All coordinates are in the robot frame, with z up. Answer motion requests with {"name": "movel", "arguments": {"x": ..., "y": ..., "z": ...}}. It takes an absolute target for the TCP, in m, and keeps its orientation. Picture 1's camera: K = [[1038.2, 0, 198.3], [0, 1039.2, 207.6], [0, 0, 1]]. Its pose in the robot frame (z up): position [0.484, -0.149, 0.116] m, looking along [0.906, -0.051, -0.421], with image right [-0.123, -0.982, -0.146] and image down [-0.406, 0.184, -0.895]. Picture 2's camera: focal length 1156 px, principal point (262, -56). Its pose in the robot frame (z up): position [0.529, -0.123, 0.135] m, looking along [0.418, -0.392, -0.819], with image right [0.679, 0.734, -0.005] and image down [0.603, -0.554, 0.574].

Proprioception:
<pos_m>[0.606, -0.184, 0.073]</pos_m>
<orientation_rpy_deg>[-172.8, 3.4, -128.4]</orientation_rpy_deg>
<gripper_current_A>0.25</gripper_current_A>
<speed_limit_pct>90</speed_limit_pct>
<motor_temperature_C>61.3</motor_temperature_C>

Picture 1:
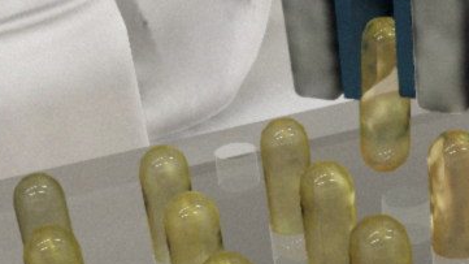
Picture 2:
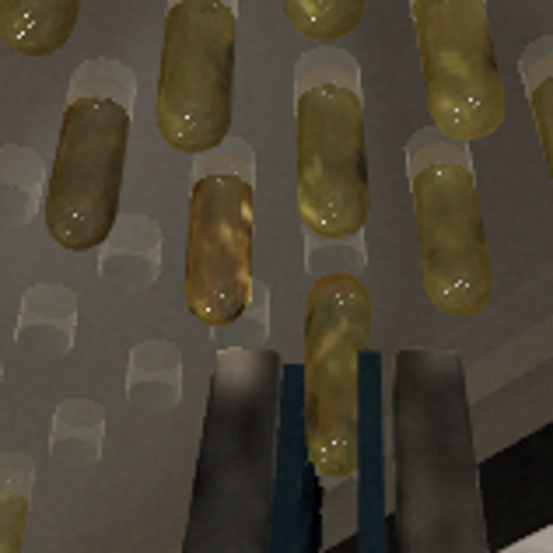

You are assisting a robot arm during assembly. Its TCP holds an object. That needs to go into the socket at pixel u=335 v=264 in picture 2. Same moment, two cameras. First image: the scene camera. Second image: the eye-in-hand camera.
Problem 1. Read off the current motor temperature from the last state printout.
61.3 C
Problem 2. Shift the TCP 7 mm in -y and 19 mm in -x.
{"name": "movel", "arguments": {"x": 0.587, "y": -0.191, "z": 0.073}}
